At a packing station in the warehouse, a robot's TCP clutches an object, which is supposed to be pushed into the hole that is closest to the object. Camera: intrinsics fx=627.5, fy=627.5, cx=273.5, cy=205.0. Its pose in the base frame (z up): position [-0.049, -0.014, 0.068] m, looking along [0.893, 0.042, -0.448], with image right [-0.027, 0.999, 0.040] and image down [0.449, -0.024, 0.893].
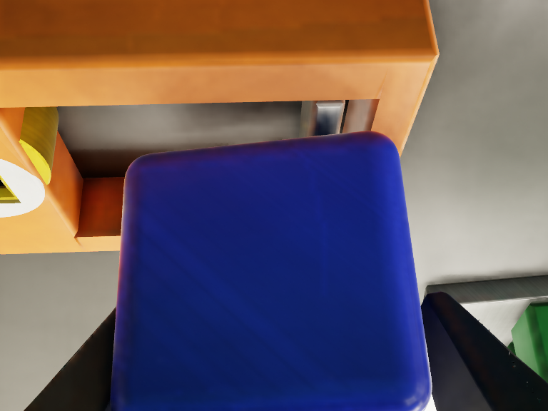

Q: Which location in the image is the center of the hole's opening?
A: (199, 180)

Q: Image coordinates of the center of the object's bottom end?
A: (273, 189)

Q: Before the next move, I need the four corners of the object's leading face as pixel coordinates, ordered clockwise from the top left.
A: (126, 148), (390, 119), (384, 220), (191, 238)

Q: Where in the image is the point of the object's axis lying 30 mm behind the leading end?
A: (281, 364)

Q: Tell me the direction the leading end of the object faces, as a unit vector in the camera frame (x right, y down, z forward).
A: [-0.04, -0.91, 0.42]

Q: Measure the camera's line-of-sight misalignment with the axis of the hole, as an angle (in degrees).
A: 61°

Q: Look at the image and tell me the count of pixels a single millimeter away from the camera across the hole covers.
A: 2.8

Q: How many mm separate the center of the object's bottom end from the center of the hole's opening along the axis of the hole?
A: 2.6 mm

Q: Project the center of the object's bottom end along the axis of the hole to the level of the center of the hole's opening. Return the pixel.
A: (272, 176)

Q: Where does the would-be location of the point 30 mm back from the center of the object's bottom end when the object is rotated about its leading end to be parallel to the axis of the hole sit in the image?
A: (281, 363)

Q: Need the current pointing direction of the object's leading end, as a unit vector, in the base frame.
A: [-0.04, 0.00, -1.00]

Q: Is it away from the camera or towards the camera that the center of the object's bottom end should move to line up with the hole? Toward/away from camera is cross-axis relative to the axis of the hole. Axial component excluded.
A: away

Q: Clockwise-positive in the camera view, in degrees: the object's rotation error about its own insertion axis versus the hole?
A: -9°

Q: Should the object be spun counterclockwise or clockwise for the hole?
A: Clockwise

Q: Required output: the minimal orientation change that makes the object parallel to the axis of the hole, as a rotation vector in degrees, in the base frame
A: [0, -2, 0]

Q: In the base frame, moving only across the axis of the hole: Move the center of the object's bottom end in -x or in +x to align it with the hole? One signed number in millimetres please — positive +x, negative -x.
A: 0.8

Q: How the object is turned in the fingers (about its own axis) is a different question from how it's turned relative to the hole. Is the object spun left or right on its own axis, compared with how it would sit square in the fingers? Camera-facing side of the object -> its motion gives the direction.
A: left

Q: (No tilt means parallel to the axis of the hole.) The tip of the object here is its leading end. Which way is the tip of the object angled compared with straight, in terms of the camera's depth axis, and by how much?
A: Toward the camera, 2°

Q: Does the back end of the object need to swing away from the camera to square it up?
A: No

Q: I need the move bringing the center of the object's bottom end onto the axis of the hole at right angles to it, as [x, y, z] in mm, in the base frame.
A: [0.8, -12.8, 0.0]
